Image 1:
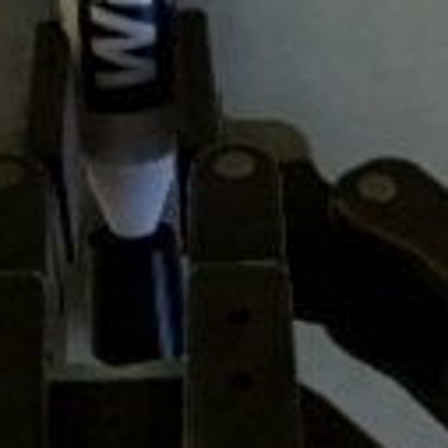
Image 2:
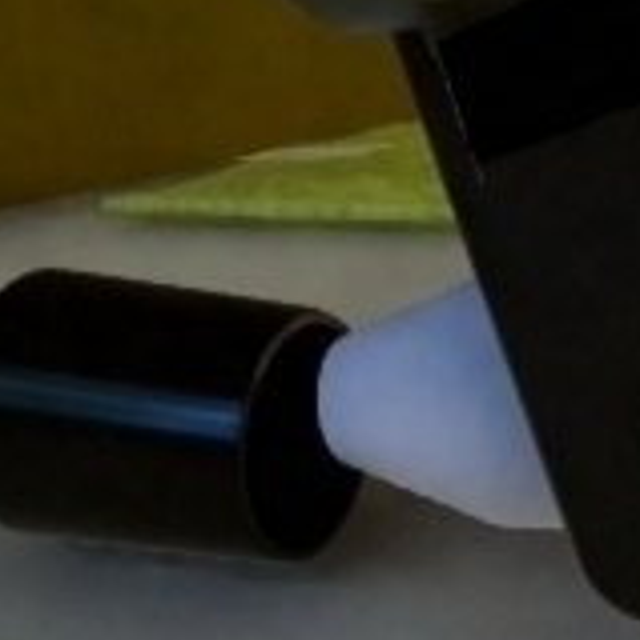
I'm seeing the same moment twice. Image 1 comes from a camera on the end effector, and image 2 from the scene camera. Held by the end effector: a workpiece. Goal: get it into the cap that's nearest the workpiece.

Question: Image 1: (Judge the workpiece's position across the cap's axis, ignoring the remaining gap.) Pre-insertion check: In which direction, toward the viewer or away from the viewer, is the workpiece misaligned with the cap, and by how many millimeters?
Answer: Toward the viewer, 3.2 mm
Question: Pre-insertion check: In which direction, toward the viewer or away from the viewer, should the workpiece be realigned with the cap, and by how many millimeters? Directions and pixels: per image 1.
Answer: Away from the viewer, 3.2 mm
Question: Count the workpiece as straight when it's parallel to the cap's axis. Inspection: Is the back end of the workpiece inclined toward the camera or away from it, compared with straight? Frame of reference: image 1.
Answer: The back end is inclined 7° toward the camera.
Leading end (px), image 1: [133, 225]
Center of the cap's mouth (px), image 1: [132, 236]
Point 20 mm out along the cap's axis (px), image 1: [124, 132]
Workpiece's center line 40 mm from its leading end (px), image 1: [120, 13]
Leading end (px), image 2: [354, 399]
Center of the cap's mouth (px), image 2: [310, 437]
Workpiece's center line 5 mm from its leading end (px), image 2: [427, 398]
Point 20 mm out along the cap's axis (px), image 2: [623, 480]
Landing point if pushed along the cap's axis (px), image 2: [301, 393]
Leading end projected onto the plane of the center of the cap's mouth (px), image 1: [135, 244]
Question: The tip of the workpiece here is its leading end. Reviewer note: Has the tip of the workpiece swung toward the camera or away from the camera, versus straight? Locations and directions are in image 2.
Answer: The tip has swung 3° away from the camera.
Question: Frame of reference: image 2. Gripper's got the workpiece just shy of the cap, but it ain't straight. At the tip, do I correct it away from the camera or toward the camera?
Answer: Toward
